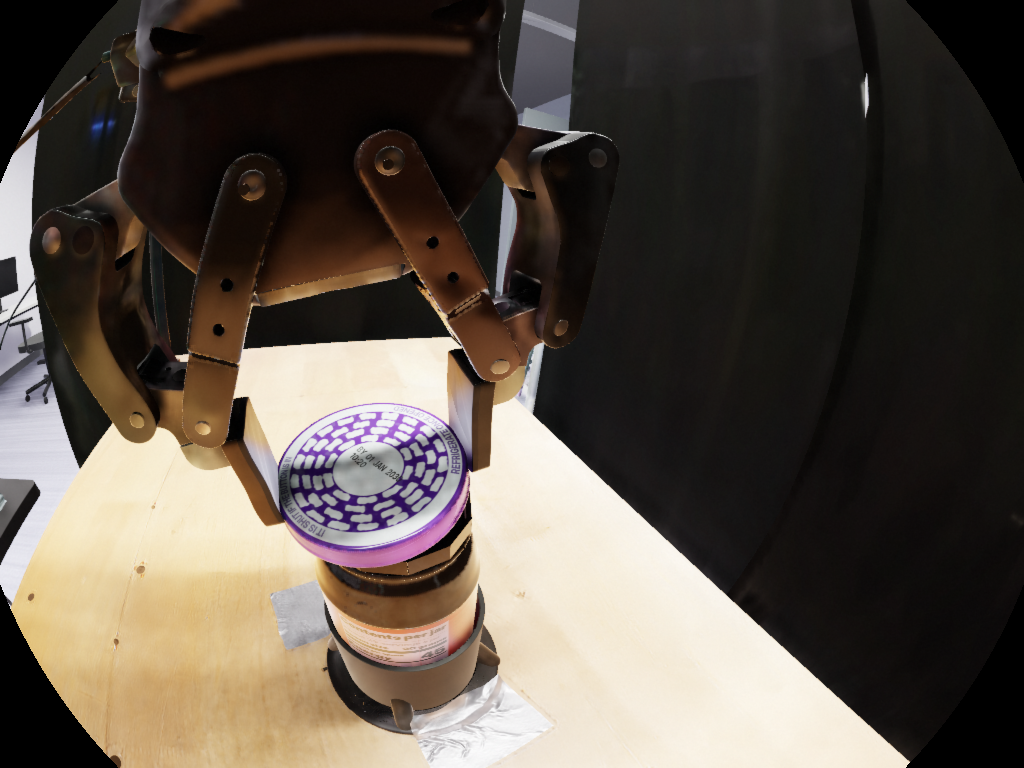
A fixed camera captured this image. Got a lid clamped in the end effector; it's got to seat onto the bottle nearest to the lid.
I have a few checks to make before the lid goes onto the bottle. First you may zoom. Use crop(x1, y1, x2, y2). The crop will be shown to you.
crop(230, 330, 610, 710)
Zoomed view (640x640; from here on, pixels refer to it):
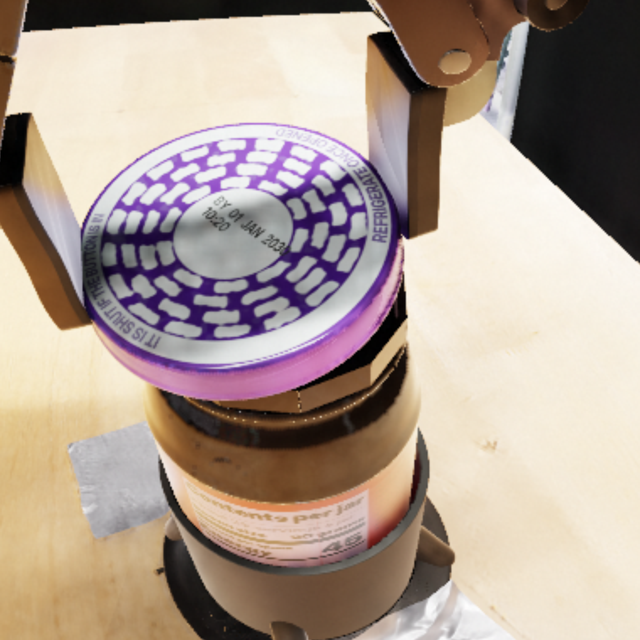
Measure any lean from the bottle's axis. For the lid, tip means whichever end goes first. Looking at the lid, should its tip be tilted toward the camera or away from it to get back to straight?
toward
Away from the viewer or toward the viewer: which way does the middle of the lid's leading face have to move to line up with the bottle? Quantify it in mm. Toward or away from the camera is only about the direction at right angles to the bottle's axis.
Away, 4.5 mm
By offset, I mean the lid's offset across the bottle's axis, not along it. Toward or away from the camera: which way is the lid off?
Toward the camera
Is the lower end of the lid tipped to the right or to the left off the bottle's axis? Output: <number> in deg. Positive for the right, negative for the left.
7.0
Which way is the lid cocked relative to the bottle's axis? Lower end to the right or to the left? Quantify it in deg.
Right, 7.0 degrees
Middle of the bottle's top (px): (273, 286)
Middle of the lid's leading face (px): (239, 254)
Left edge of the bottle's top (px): (140, 293)
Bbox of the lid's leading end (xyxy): [85, 148, 403, 401]
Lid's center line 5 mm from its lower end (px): (234, 238)
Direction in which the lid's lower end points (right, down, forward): [-0.06, 0.82, 0.57]
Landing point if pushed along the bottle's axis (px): (244, 302)
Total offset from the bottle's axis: 8.2 mm
